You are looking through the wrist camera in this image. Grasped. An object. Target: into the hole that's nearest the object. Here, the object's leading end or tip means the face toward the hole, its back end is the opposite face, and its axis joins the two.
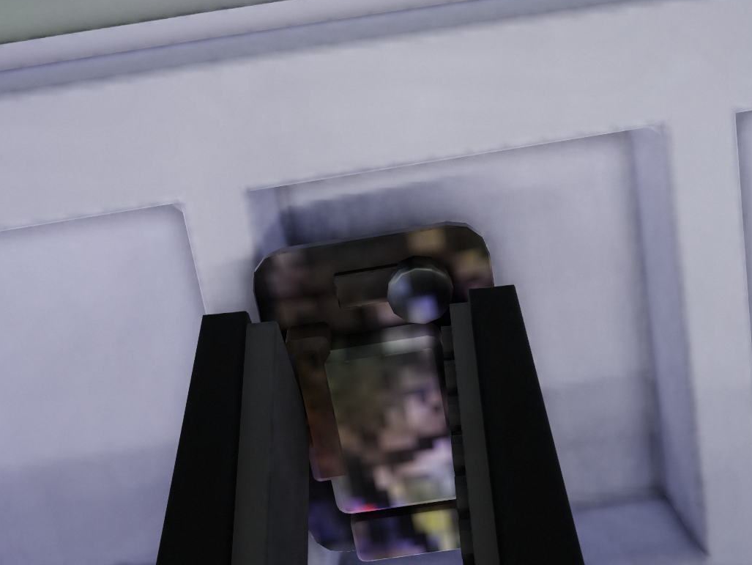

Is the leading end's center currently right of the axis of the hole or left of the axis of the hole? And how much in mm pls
11 mm left

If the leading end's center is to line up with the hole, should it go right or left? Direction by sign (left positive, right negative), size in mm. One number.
-11

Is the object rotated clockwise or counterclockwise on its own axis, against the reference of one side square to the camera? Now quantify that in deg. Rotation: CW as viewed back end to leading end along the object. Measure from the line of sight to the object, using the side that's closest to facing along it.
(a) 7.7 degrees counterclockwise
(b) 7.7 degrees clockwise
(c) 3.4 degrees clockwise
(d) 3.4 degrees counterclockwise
a

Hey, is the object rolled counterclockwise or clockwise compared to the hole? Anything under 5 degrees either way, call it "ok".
ok

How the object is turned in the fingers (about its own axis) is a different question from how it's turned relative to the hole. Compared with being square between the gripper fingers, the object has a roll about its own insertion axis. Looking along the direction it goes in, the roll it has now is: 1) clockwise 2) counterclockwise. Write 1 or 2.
2

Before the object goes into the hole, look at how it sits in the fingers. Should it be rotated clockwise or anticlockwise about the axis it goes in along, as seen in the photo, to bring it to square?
It should be rotated clockwise.

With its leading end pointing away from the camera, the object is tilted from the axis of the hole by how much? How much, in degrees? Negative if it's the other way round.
-3.4

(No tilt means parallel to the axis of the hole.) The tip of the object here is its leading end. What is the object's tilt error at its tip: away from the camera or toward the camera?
The tip is off by 3.4° toward the camera.
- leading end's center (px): [393, 393]
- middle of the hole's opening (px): [487, 383]
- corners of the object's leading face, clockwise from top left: [246, 253], [483, 215], [527, 520], [314, 550]
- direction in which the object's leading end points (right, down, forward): [0.01, -0.33, 0.94]
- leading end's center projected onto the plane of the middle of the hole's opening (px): [393, 384]
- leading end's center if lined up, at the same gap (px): [489, 392]
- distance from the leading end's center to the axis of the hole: 11 mm
